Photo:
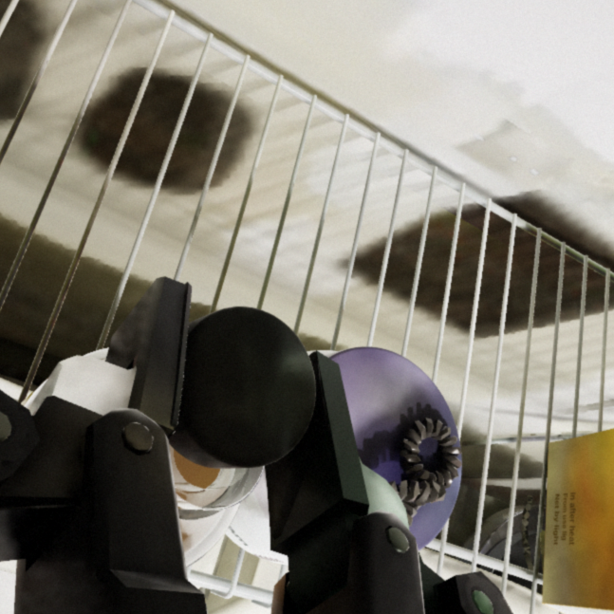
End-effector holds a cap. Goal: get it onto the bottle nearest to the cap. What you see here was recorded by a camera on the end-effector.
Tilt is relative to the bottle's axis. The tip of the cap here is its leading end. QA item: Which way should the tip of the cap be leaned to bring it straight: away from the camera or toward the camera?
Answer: The tip should be leaned 3° away from the camera.
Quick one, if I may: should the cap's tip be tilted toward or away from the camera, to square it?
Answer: Away
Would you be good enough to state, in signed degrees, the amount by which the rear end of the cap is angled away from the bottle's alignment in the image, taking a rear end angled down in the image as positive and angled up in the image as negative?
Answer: +2°
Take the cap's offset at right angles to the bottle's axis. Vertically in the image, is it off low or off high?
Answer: High
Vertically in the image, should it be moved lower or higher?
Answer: Lower
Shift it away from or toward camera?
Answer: Away
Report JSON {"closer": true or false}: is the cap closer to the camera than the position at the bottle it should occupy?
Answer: {"closer": true}
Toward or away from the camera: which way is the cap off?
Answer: Toward the camera
